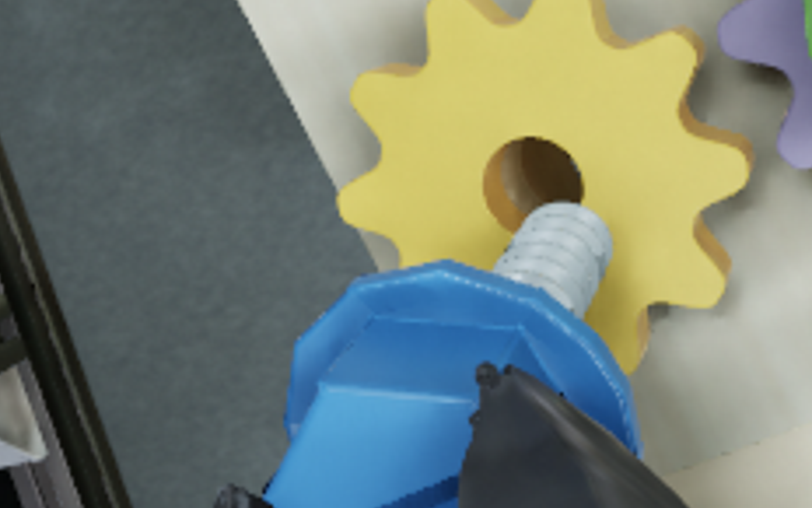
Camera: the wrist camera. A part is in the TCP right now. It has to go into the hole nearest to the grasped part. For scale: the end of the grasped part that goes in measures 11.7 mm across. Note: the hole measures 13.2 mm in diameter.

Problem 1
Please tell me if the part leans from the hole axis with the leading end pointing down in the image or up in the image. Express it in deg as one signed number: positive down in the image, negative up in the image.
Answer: -8
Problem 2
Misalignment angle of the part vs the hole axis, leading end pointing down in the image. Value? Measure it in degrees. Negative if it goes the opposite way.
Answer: -8
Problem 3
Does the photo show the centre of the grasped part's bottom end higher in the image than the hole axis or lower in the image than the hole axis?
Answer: Lower
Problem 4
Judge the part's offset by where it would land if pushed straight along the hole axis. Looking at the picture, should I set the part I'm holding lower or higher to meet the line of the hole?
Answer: higher
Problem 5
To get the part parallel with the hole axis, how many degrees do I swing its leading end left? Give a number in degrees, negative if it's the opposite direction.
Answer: 0
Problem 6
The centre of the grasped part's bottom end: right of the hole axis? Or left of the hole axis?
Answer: Right
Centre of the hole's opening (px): (532,188)
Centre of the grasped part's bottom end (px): (573,240)
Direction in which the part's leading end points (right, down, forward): [0.26, -0.34, 0.90]
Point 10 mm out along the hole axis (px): (511,207)
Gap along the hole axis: 3.1 mm
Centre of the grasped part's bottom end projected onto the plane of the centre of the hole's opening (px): (578,234)
